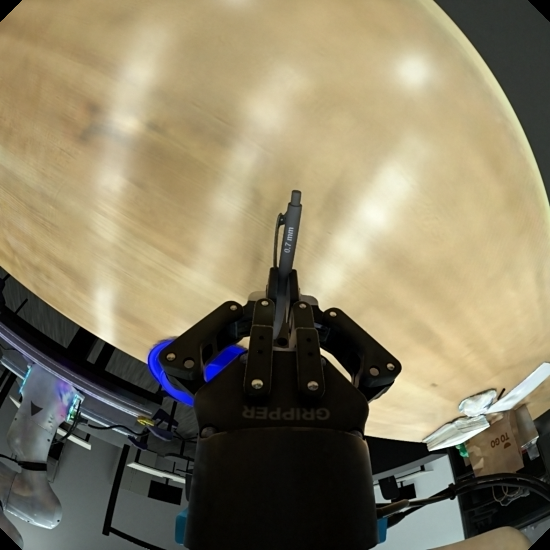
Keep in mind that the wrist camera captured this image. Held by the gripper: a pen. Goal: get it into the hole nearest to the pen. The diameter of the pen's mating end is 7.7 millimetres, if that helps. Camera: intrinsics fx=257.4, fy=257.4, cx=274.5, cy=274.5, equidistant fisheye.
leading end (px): [274, 337]
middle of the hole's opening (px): [282, 341]
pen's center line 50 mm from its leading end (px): [280, 297]
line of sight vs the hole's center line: 39°
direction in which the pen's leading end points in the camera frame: [-0.09, 0.81, 0.58]
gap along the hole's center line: 0.3 mm
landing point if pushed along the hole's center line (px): [274, 338]
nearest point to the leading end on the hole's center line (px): [282, 341]
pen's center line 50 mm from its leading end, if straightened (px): [279, 297]

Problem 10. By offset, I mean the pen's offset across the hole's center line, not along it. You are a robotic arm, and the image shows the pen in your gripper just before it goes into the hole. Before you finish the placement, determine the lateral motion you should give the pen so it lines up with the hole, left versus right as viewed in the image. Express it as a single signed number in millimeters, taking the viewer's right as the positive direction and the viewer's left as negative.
+7.9 mm

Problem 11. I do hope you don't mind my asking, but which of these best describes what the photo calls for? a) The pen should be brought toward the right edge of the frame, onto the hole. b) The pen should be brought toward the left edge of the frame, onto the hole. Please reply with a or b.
a

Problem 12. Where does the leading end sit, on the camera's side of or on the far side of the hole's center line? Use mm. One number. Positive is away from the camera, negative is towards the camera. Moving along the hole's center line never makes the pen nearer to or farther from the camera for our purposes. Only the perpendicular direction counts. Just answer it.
+2.9
